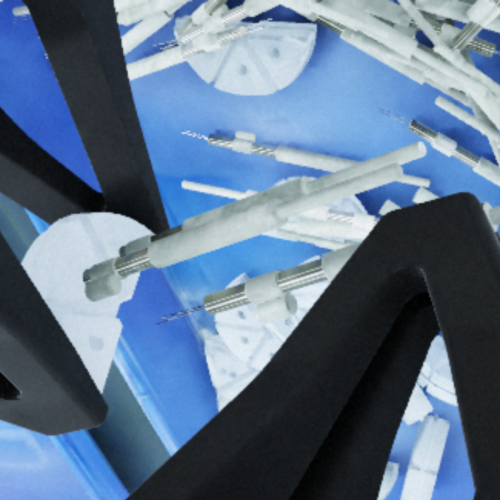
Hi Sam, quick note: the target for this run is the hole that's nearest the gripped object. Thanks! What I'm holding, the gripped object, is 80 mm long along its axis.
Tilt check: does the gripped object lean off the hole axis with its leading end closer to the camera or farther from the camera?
Closer
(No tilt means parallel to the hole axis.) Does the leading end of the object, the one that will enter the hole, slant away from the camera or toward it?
toward
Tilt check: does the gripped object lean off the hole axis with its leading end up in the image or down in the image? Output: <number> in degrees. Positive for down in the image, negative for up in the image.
1
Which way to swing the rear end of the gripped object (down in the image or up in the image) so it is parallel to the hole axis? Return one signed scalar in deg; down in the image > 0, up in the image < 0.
1
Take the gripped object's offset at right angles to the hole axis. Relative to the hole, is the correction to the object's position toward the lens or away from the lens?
Away from the lens
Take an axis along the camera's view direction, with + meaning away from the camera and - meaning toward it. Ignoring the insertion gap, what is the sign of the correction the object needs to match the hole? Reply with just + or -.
+
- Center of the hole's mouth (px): (95,341)
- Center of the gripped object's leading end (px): (157,321)
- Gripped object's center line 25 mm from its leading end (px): (284,282)
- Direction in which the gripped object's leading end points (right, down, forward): [-0.84, 0.26, 0.47]
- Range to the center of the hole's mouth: 17.4 cm
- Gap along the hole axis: 16.3 mm
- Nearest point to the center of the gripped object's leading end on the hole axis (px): (164,321)
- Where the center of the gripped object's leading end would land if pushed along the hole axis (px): (88,341)
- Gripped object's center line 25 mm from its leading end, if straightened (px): (279,285)
